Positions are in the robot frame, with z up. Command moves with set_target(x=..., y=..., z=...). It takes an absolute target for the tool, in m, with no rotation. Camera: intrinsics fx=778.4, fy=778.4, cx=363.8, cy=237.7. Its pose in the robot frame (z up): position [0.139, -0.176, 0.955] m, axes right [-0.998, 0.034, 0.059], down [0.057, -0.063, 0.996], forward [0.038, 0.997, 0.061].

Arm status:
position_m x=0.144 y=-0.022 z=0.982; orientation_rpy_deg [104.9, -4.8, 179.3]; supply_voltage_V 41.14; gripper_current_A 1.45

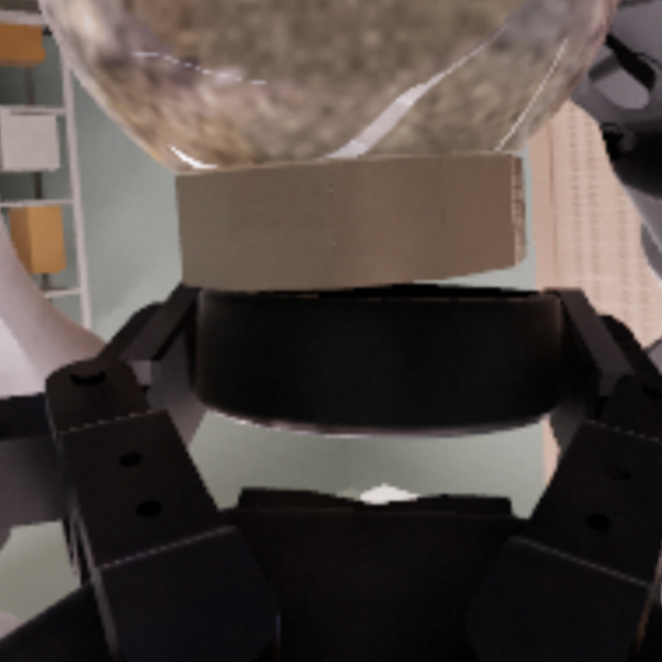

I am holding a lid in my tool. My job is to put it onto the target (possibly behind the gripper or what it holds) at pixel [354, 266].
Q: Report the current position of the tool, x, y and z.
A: x=0.144 y=-0.022 z=0.982

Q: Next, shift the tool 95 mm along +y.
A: set_target(x=0.144, y=0.073, z=0.982)
